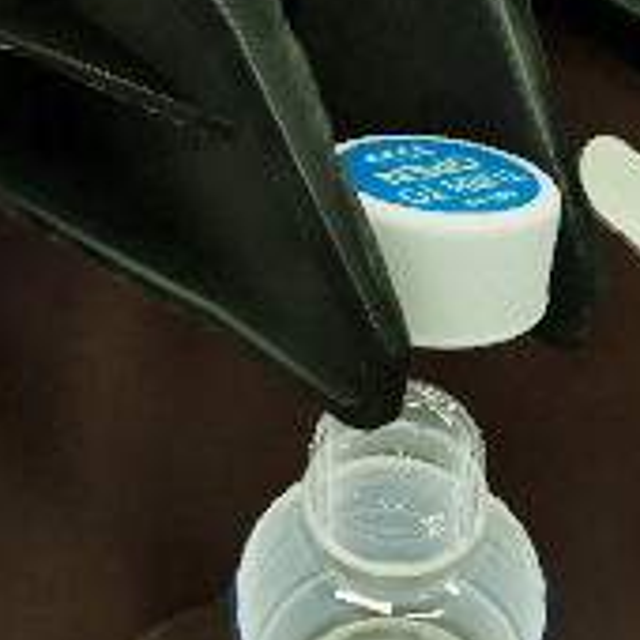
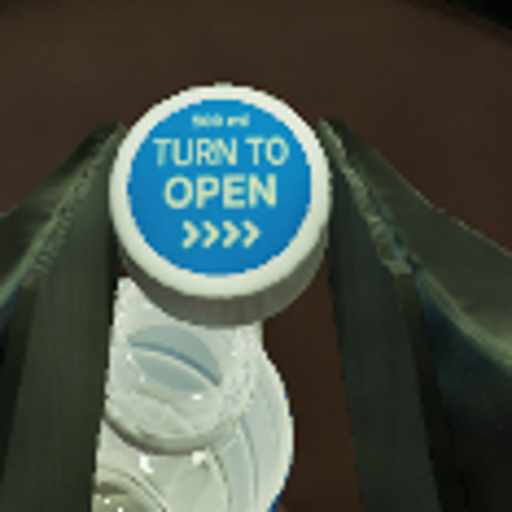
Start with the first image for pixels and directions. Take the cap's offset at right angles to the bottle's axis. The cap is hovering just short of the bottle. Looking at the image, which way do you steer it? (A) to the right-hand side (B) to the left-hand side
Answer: B
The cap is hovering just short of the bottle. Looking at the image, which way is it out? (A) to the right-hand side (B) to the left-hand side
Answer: A
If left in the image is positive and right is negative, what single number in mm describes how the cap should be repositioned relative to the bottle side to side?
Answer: +1.5 mm
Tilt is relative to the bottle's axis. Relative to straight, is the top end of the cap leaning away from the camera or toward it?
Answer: It leans 16.9 degrees away from the camera.
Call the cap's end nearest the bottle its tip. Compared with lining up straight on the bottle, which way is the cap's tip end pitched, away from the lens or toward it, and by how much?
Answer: Toward the lens, 16.9°
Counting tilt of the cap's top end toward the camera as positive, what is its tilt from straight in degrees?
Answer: -16.9°
